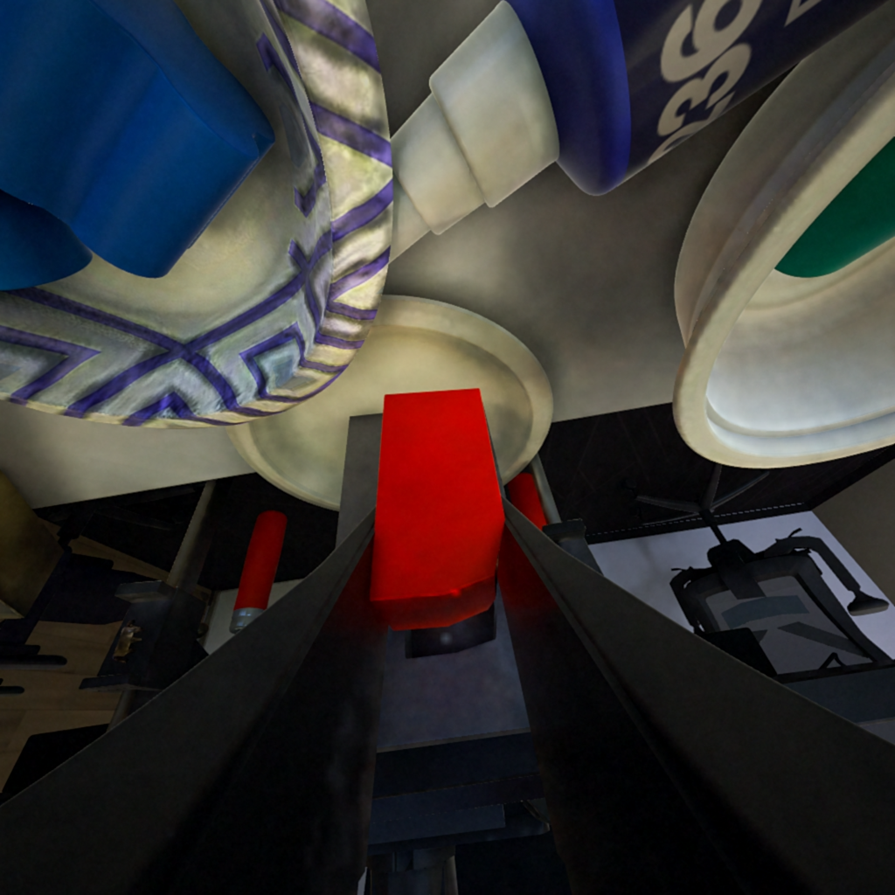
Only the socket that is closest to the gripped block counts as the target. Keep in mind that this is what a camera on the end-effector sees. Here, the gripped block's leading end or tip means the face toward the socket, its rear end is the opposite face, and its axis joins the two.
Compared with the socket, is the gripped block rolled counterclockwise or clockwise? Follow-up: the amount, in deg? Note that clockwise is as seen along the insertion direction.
Clockwise, 2°
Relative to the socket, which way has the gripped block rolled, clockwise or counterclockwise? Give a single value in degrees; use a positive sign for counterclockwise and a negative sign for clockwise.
-2
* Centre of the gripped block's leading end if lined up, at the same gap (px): [443, 528]
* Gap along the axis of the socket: 22.0 mm
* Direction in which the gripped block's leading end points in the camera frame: [0.03, 0.63, 0.78]
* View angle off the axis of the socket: 21°
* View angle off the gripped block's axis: 26°
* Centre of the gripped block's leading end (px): [441, 522]
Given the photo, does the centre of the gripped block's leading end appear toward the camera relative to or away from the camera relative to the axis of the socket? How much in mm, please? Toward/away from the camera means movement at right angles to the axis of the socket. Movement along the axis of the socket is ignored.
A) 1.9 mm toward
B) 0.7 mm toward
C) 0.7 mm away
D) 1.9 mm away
D
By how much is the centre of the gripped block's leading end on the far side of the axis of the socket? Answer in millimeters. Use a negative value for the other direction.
1.9
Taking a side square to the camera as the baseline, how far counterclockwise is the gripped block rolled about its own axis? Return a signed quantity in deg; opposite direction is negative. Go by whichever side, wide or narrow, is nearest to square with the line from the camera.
-2
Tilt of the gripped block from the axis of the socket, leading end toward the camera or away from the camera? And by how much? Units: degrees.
0°
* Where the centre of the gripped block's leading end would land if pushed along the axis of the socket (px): [445, 549]
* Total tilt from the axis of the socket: 1°
